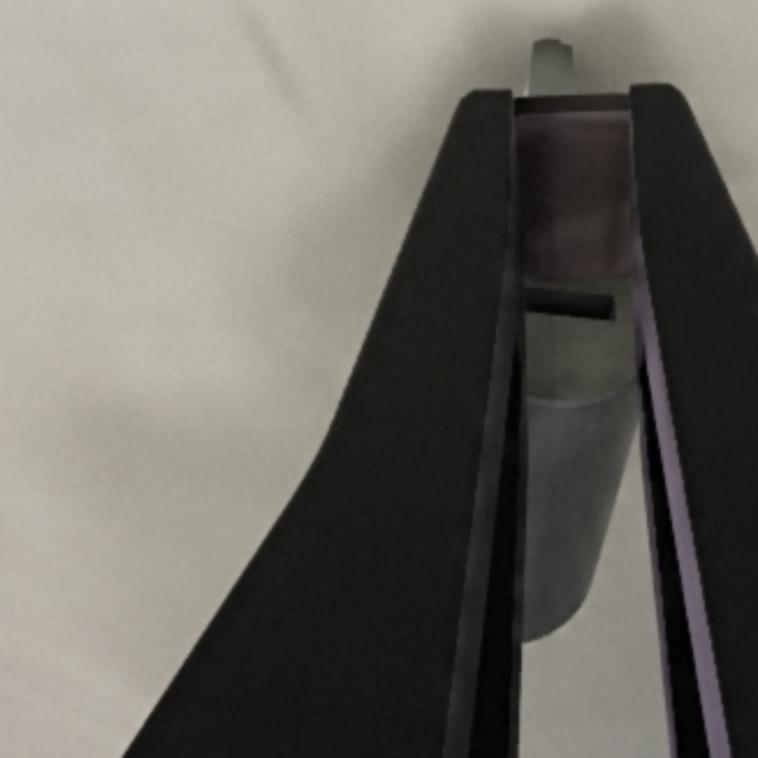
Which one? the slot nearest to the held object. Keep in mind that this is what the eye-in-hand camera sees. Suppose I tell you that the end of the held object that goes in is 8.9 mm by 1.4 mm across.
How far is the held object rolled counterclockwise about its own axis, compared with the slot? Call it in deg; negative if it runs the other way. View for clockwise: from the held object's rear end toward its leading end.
1.0
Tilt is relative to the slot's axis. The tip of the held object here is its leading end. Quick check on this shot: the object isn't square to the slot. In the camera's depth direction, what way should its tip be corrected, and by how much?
Toward the camera, 9.1°
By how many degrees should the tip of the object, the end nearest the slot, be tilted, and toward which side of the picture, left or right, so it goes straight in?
9.5° to the left
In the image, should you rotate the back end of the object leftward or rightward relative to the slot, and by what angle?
Rightward, 9.5°
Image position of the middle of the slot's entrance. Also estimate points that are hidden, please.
x=549, y=301
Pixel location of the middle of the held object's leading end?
x=580, y=273
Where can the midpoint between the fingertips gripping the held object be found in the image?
x=572, y=136
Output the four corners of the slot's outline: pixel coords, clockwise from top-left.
x=484, y=282, x=615, y=296, x=615, y=321, x=483, y=307
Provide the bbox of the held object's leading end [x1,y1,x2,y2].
[522, 264, 638, 283]
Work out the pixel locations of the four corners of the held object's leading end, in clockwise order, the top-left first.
x=522, y=266, x=637, y=264, x=638, y=280, x=522, y=283
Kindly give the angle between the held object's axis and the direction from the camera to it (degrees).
32.1°
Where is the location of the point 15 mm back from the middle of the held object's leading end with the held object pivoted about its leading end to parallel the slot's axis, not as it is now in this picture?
x=613, y=131
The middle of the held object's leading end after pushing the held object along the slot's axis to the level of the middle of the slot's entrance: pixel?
x=572, y=305
